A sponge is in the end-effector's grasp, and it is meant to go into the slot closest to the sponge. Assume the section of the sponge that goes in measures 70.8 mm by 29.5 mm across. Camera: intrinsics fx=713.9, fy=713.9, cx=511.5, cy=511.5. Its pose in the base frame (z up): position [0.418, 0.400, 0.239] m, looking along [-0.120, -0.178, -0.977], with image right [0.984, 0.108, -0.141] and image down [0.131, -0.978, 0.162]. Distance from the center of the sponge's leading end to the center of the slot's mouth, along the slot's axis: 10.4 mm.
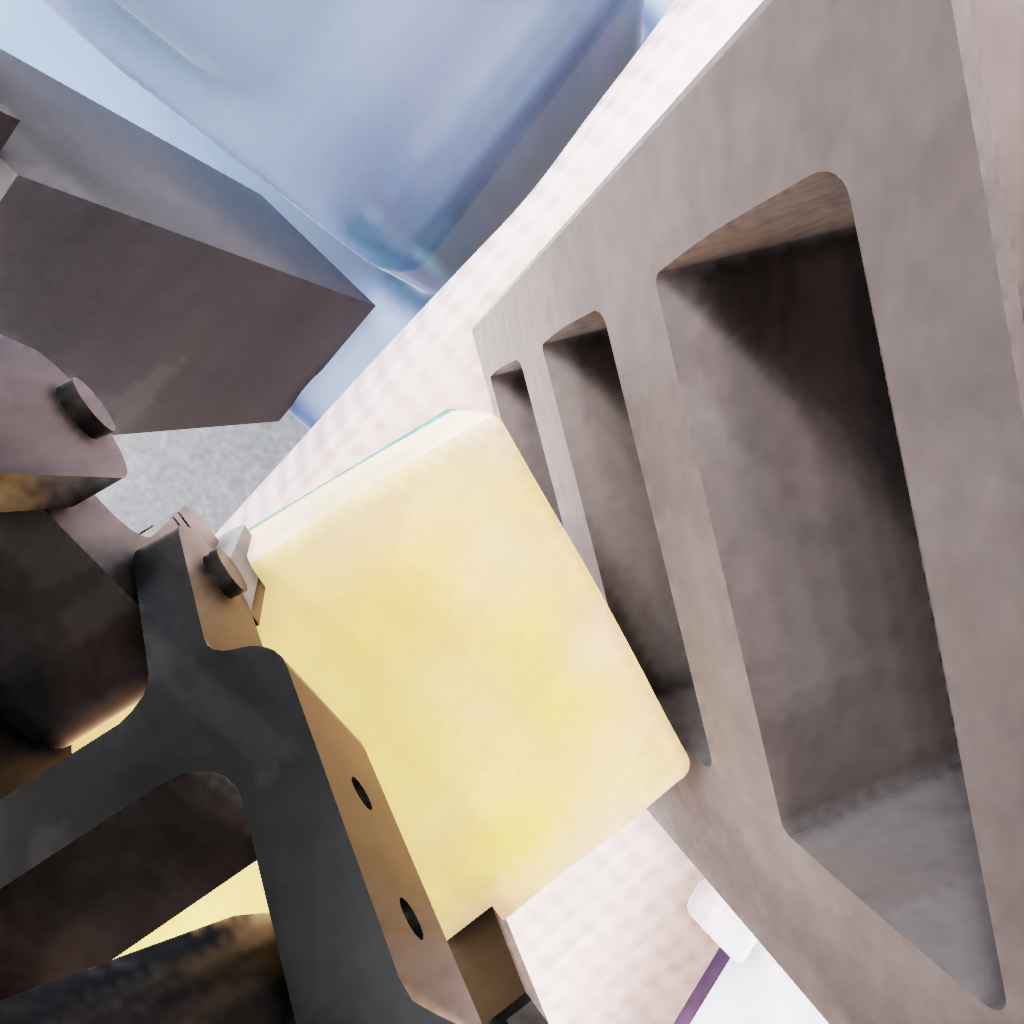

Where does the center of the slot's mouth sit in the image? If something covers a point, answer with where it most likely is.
[620, 538]
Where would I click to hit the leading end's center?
[574, 582]
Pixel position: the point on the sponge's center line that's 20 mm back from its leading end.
[477, 648]
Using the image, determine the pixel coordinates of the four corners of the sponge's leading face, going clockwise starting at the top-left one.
[454, 405], [502, 402], [703, 771], [624, 704]
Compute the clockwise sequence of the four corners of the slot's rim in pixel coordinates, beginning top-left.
[540, 342], [601, 303], [716, 775], [633, 704]
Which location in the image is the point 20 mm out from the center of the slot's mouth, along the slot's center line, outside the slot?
[513, 571]
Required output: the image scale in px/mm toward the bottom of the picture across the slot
5.7
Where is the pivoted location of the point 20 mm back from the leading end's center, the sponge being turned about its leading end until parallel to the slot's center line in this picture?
[463, 617]
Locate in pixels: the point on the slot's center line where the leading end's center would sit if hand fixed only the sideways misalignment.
[565, 555]
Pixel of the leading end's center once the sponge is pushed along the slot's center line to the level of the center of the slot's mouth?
[629, 564]
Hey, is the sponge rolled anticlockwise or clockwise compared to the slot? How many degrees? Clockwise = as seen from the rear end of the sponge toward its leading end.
6° clockwise
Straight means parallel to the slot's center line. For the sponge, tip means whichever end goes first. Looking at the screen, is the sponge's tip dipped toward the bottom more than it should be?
No
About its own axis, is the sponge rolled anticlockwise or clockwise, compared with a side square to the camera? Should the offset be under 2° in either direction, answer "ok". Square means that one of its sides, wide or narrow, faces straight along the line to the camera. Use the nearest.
Clockwise
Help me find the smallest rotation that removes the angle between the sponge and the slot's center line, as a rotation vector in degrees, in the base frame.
[-4, -5, -15]
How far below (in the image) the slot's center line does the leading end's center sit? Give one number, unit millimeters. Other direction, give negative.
5
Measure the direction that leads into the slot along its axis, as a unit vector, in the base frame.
[0.87, 0.34, -0.37]
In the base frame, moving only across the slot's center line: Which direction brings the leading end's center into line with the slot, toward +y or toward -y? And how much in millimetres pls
4 mm +y
